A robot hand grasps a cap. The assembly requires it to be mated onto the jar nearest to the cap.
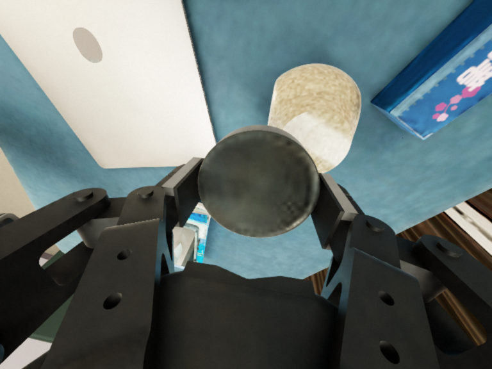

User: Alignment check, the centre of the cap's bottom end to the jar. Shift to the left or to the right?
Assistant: Right
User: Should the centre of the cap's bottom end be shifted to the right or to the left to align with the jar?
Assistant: Right
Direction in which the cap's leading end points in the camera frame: [0.11, -0.47, 0.88]
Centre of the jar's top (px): (311, 147)
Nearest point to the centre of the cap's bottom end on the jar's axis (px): (322, 175)
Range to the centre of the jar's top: 13.8 cm
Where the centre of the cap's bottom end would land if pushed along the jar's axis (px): (261, 151)
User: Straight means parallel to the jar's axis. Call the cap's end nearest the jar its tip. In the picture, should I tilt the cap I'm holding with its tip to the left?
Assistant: No
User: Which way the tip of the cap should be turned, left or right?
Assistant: It should be turned to the right.
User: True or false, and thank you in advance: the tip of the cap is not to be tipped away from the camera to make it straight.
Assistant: True
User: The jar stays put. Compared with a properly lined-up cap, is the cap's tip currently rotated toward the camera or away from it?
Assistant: The tip is rotated 9.4° away from the camera.
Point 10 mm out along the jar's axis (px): (314, 153)
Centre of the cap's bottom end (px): (257, 178)
